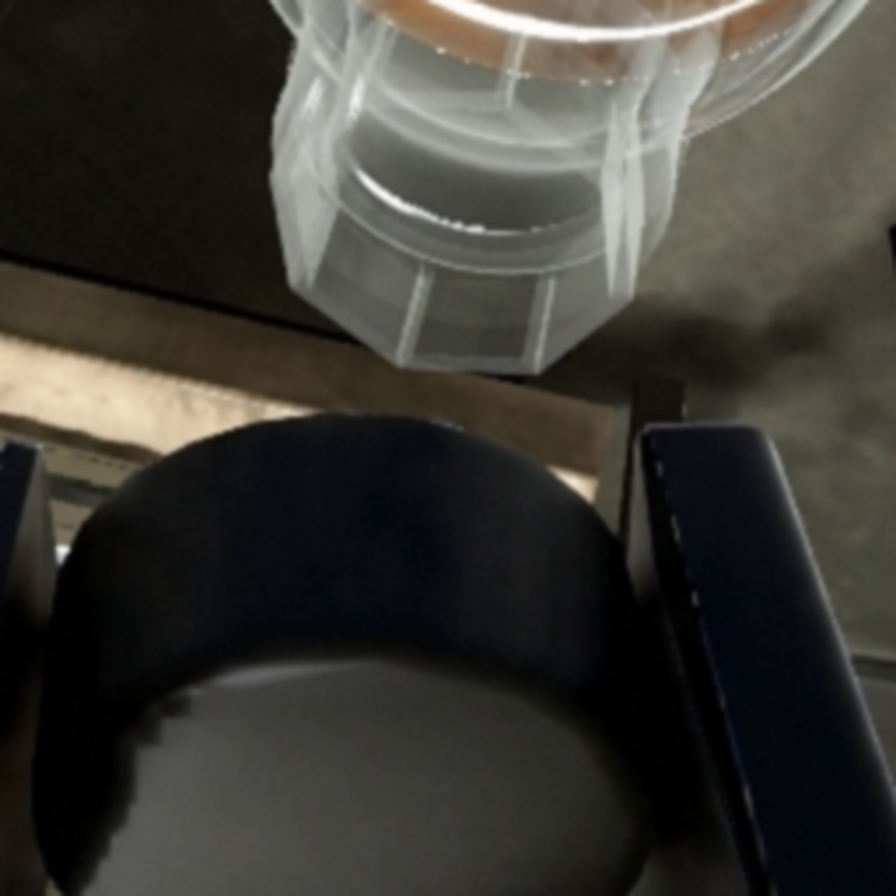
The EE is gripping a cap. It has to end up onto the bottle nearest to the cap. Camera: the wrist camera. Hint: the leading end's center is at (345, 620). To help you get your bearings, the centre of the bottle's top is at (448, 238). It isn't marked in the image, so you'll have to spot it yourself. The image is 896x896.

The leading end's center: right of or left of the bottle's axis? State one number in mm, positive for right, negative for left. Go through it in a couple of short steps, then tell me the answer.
Leading end at (345, 620), bottle at (448, 238)
Gap along the axis ≈ 31.8 mm
Pushed straight on, it lands at (443, 233)
Its miss has a component of 5.8 px left
Scale that way ≈ 15.49 px/mm
Offset = 5.8 / 15.49 = 0.4 mm
Answer: -0.4

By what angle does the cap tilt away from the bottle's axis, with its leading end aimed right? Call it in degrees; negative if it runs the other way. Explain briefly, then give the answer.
Leading end at (345, 620)
10 mm back along its center line: (345, 790)
If it were straight, that would be at (302, 786)
The difference has a component of 42.1 px right
At about 21.21 px/mm, that's 42.1 / 21.21 = 2.0 mm
Its tail end leans asin(2.0 / 10) = 12° that way, so its leading end points left
Answer: -12

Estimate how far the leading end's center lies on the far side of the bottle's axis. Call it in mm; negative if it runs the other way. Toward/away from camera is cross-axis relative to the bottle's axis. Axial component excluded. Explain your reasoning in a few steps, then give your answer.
Leading end at (345, 620), bottle at (448, 238)
Gap along the axis ≈ 31.8 mm
Pushed straight on, it lands at (443, 233)
Its miss has a component of 3.5 px toward the camera
Scale that way ≈ 11.86 px/mm
Offset = 3.5 / 11.86 = 0.3 mm
Answer: -0.3

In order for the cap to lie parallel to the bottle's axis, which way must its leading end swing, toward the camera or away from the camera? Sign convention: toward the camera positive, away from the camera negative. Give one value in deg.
+2

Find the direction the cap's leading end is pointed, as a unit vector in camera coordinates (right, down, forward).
[0.00, -0.54, 0.84]

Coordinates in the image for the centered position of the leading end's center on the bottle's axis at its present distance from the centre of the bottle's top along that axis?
(351, 626)

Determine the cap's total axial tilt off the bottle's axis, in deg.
12°
